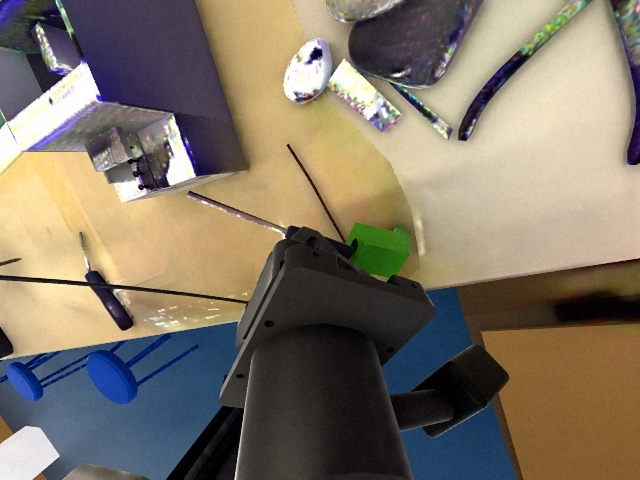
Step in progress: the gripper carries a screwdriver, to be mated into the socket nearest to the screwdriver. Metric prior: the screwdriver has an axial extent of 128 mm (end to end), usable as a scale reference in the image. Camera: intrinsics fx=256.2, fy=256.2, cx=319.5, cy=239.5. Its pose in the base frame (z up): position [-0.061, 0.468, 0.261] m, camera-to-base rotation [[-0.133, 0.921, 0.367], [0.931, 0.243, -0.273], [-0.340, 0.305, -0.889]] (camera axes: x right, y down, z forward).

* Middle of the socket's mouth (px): [353, 246]
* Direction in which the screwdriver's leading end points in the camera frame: [0.91, 0.33, 0.27]

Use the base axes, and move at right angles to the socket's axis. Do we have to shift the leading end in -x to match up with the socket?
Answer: Yes

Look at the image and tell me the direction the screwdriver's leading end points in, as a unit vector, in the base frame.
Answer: [0.28, 0.85, -0.45]
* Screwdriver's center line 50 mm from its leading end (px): [293, 233]

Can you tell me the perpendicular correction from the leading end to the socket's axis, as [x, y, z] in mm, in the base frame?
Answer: [-5.6, -0.5, -2.8]

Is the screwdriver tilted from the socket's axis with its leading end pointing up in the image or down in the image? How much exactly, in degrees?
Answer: Down, 7 degrees

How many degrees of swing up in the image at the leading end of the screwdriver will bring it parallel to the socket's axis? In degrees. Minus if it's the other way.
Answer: 7
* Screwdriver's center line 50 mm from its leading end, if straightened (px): [291, 241]

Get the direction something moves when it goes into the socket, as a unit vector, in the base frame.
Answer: [0.17, 0.86, -0.49]

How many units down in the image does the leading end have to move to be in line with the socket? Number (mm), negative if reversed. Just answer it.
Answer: -6.2

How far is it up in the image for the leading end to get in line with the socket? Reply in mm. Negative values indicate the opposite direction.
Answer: 6.2
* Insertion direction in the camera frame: [0.94, 0.21, 0.26]
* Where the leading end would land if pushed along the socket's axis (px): [352, 254]
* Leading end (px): [350, 254]
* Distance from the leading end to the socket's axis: 6.2 mm
